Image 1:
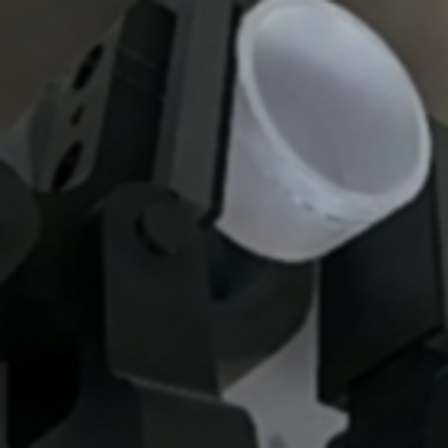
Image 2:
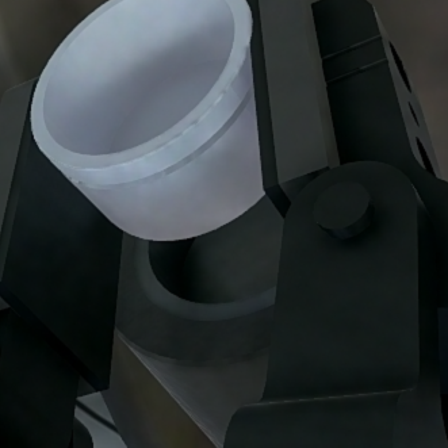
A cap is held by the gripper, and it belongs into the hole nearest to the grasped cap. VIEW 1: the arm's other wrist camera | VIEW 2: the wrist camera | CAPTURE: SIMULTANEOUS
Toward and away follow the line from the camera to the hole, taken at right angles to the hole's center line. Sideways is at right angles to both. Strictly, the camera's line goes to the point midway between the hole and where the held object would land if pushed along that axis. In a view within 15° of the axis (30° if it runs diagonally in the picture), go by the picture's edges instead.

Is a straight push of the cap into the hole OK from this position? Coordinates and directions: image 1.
No. Tilt the cap's rear end 4 degrees toward the top of the picture and 6 degrees away from the viewer, pivoting on its leading end. Move the cap 2.8 mm toward the top of the picture and 2.0 mm away from the viewer. Then guide it straight in.

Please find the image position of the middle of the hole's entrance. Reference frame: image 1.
[180, 202]

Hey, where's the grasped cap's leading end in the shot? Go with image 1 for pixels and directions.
[259, 158]

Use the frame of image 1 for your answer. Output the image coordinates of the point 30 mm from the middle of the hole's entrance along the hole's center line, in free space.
[314, 77]

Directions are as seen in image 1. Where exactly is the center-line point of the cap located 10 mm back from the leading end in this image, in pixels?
[306, 122]

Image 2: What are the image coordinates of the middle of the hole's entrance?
[244, 210]

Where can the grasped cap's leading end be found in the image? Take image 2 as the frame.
[198, 144]

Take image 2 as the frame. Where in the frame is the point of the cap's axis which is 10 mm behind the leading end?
[161, 97]

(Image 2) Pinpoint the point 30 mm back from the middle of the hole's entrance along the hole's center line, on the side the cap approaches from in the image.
[139, 60]

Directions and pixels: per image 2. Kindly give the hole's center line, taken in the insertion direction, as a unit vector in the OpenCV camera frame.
[0.50, 0.72, 0.49]

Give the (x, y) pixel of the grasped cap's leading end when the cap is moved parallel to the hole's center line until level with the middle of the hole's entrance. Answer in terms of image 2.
[253, 223]

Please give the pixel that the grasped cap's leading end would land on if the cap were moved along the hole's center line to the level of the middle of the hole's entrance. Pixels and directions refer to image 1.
[187, 224]
